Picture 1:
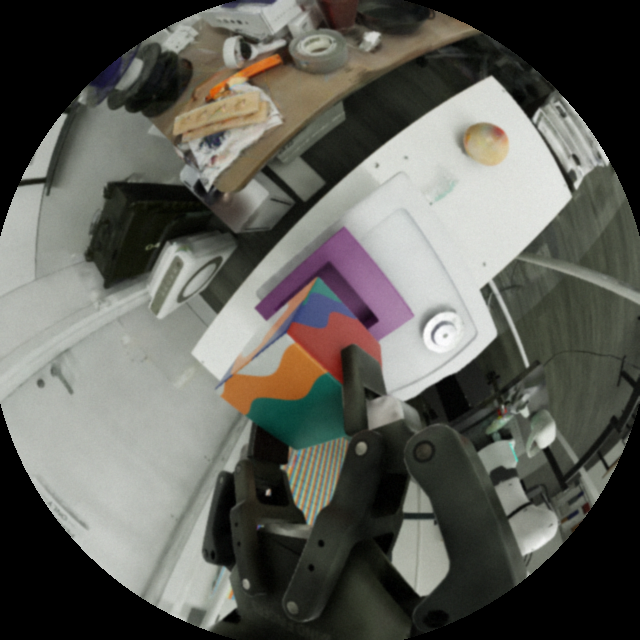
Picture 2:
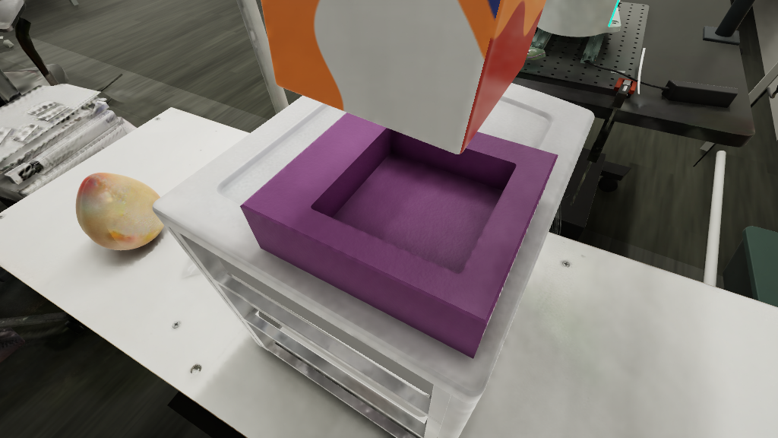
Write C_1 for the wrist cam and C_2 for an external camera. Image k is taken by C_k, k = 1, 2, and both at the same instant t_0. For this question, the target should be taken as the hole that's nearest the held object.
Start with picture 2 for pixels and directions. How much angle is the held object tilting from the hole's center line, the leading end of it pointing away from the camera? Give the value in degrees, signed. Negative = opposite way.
-1
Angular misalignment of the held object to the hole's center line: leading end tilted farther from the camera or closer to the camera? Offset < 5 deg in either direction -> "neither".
neither
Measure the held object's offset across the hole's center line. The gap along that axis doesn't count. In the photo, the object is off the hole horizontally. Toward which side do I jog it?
The right side
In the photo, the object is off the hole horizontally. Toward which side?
The left side
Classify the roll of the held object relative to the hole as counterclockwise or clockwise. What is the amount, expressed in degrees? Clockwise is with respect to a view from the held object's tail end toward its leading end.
1 deg counterclockwise
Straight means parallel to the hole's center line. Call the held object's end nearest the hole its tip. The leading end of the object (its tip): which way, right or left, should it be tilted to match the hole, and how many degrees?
Right, 5°
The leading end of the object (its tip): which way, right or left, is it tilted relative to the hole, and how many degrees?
Left, 5°
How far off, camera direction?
1 mm too close to the camera.
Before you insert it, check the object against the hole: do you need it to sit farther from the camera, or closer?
Farther
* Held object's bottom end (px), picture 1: (316, 337)
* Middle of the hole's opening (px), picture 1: (325, 314)
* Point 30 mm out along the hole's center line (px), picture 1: (319, 331)
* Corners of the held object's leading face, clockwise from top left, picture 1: (256, 329), (318, 275), (381, 345), (315, 383)
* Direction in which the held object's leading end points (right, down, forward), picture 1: [0.17, -0.49, 0.86]
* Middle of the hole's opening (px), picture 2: (417, 184)
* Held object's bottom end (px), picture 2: (408, 76)
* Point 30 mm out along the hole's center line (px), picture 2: (420, 120)
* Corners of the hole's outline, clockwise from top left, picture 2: (389, 124), (517, 164), (459, 274), (309, 207)
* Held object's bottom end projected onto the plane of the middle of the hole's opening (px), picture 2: (407, 186)
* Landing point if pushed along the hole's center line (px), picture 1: (326, 309)
